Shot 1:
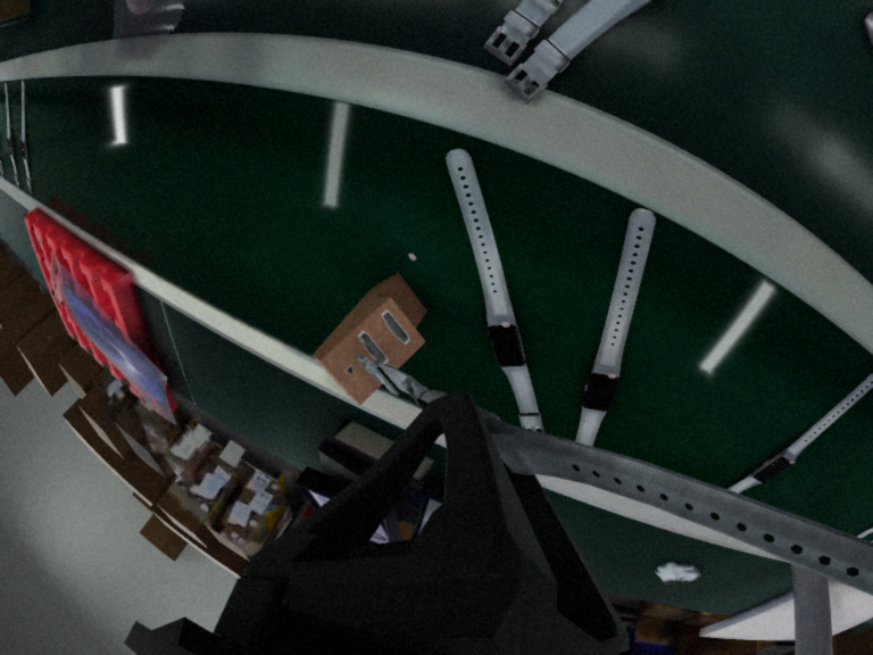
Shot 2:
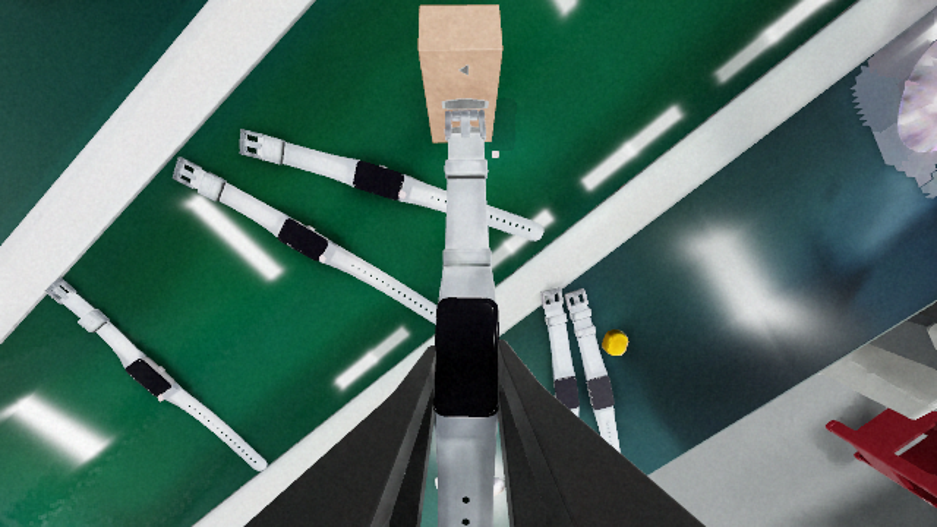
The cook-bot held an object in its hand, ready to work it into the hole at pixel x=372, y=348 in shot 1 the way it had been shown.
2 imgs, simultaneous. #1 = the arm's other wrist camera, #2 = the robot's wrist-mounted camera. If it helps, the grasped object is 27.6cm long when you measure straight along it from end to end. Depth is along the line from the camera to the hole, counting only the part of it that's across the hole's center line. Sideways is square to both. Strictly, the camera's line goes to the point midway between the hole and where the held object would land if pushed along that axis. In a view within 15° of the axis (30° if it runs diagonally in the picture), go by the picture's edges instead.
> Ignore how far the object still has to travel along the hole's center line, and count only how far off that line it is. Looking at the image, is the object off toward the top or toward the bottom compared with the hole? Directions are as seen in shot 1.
It's off toward the bottom of the image.
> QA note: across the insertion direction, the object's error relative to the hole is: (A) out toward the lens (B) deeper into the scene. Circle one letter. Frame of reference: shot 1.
A
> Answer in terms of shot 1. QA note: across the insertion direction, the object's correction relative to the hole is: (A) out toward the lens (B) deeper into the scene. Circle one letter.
B
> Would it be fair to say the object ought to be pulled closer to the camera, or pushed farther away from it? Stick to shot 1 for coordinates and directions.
pushed
